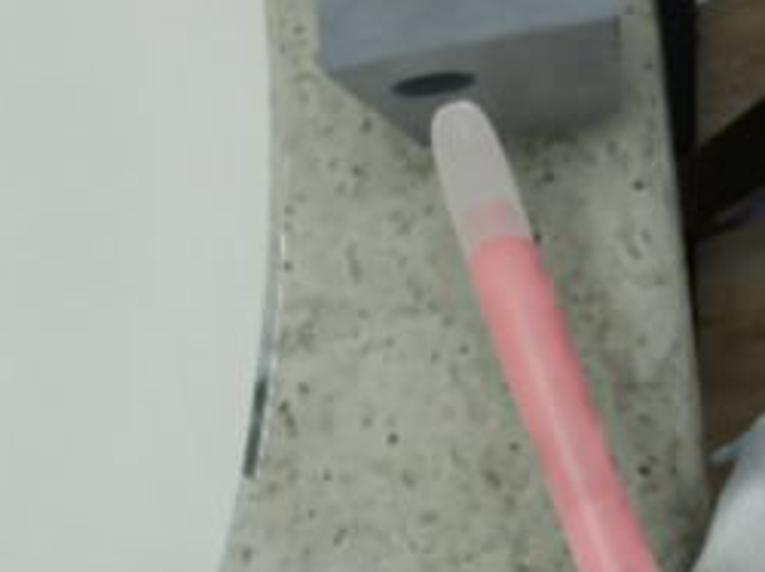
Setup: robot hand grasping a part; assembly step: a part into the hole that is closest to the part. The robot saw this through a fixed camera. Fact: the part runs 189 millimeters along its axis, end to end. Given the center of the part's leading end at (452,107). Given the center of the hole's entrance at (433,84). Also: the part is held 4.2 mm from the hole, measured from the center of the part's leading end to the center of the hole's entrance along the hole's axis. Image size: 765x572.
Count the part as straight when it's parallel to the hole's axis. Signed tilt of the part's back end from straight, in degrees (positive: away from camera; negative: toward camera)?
-12°
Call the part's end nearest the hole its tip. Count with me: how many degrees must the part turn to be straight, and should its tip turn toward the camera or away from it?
12 degrees, toward the camera.
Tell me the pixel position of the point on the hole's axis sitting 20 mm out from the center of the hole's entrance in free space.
(448,197)
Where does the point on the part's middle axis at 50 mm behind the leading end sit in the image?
(545,380)
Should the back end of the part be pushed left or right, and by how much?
Left, 9°
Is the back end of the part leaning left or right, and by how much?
Right, 9°
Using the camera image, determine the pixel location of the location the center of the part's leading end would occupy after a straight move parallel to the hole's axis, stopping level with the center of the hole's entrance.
(450,84)
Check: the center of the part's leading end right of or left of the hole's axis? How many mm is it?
Right, 2.9 mm
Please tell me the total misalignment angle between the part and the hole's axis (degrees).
15°
